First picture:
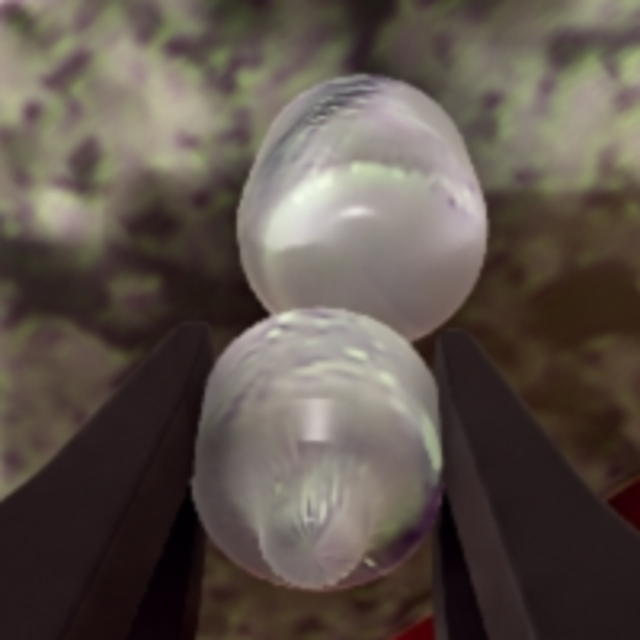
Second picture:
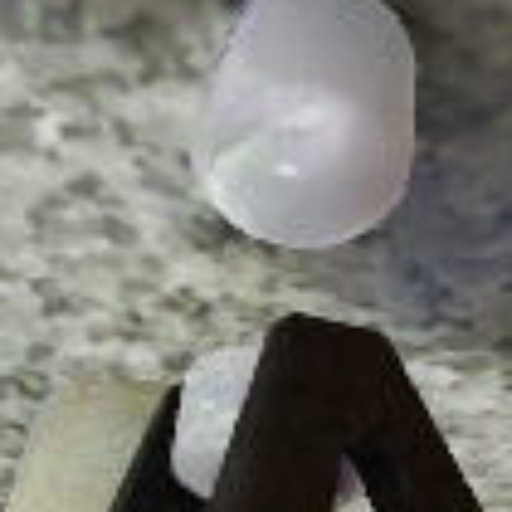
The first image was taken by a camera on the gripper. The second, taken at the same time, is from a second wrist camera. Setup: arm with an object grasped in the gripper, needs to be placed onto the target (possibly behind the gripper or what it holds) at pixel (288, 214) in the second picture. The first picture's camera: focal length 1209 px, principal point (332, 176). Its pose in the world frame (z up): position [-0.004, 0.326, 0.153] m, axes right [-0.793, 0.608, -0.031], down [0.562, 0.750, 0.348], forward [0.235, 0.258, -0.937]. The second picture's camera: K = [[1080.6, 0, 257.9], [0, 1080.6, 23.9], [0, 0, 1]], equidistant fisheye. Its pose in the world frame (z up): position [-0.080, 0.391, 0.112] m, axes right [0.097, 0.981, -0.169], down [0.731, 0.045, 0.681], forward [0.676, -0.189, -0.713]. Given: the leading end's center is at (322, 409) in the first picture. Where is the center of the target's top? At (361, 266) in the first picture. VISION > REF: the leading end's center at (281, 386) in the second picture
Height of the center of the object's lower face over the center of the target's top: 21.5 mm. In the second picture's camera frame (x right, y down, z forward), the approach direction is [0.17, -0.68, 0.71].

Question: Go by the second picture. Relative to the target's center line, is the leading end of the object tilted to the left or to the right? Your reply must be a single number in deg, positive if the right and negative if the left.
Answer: -1

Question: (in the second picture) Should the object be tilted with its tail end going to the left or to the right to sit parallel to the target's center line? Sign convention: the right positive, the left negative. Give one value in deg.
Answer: -1

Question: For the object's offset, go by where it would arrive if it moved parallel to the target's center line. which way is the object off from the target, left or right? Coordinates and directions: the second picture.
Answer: right

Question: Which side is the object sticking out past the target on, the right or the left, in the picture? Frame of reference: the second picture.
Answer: right

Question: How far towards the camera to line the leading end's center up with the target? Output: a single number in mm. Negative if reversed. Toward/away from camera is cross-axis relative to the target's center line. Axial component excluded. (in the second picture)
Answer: +6

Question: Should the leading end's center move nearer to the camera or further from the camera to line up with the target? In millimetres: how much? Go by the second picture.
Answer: Nearer, 6 mm
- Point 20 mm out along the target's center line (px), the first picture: (359, 354)
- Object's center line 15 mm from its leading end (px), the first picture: (314, 506)
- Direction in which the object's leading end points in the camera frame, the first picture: [0.03, -0.37, 0.93]
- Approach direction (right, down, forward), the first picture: [0.03, -0.35, 0.94]
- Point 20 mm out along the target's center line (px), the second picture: (262, 350)
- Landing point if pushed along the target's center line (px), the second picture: (306, 243)
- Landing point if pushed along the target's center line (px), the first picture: (329, 308)

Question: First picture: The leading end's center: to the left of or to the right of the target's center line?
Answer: Left

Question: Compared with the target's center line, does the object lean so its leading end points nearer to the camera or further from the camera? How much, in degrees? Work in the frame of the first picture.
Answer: Nearer, 1 deg
